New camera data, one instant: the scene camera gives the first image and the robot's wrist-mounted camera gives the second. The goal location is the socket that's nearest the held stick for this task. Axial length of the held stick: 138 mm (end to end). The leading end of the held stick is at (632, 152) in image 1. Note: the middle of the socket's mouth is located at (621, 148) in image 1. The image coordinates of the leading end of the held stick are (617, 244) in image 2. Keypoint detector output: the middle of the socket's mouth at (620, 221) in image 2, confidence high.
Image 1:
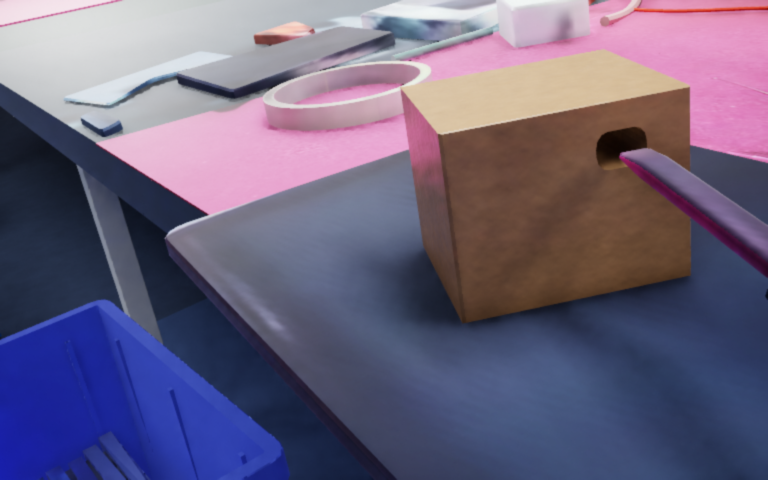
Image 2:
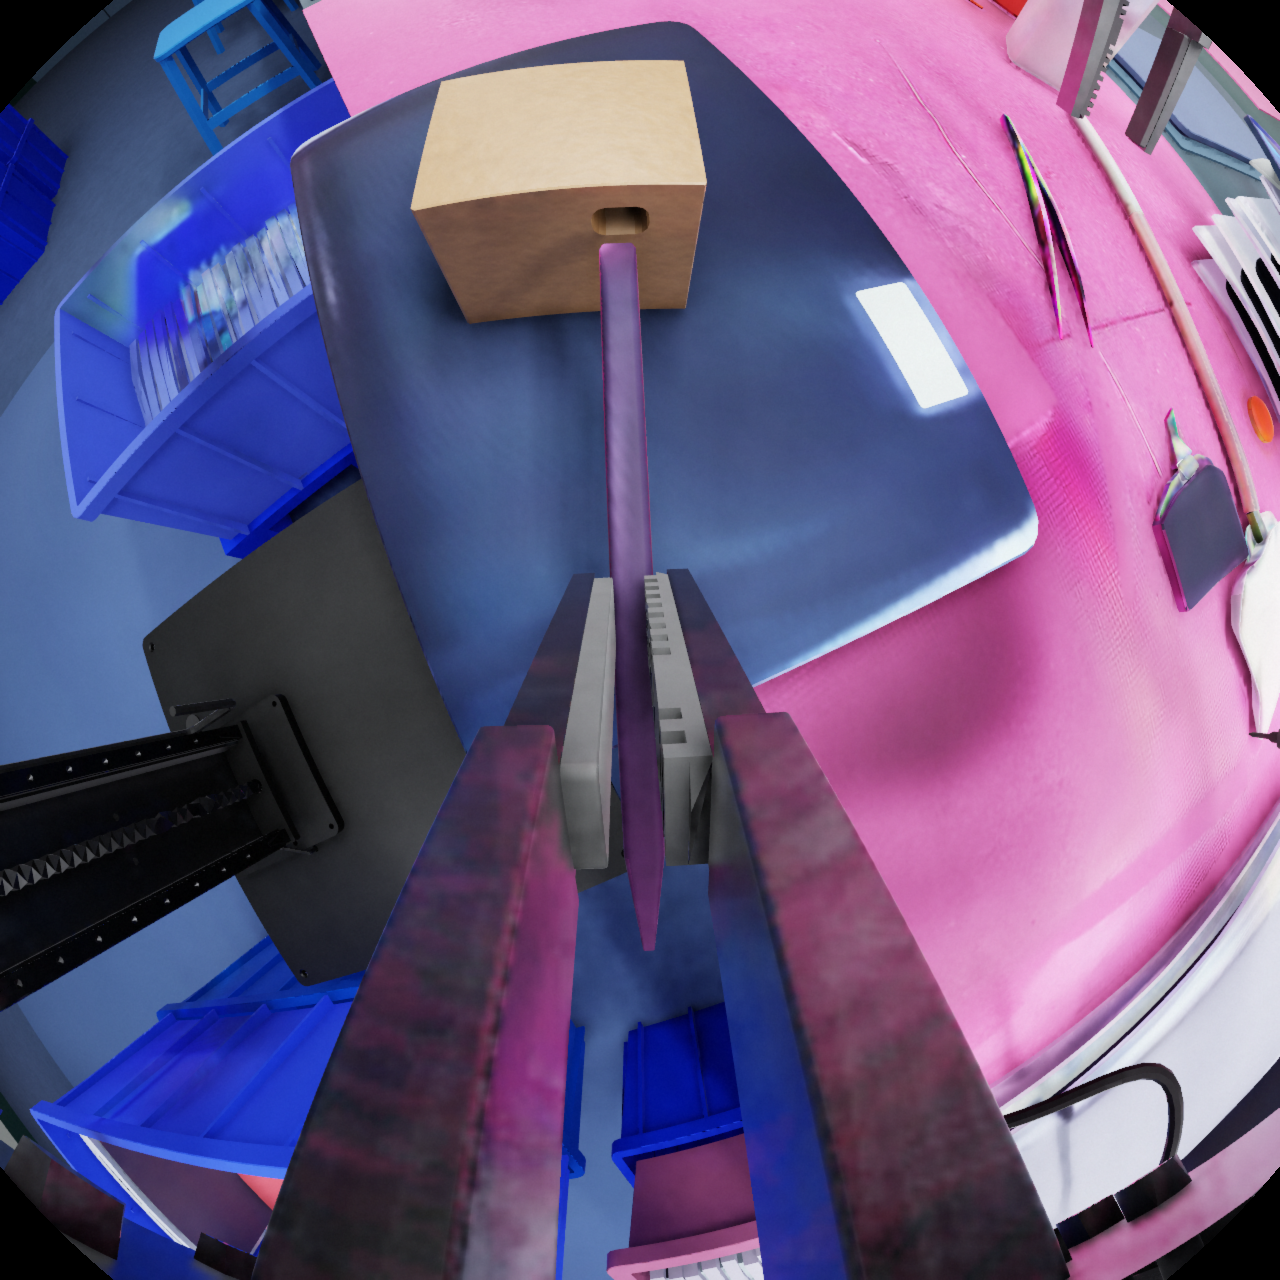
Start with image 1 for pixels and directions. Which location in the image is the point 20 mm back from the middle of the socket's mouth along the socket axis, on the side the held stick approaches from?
(661, 175)

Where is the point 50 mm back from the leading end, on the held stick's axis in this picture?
(761, 245)

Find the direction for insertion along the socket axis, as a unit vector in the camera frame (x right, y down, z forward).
[-0.15, -0.37, 0.91]

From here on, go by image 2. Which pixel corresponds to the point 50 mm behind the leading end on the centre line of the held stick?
(627, 473)

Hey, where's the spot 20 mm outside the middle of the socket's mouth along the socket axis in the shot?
(624, 293)

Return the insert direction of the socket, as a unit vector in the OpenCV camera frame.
[-0.05, -1.00, 0.01]

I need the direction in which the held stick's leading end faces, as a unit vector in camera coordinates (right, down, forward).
[-0.05, -1.00, -0.02]

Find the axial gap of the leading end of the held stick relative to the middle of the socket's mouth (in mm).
8 mm

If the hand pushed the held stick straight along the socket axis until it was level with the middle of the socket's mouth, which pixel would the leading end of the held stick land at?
(616, 216)

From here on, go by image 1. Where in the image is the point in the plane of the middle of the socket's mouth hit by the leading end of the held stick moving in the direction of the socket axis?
(617, 142)

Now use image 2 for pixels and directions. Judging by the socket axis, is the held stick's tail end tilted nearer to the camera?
No

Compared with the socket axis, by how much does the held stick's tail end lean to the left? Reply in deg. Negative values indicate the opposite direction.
0

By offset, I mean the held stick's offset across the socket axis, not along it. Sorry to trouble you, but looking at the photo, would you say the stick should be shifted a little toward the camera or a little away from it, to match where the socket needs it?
away

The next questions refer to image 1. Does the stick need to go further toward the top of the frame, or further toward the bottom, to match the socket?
Further toward the bottom
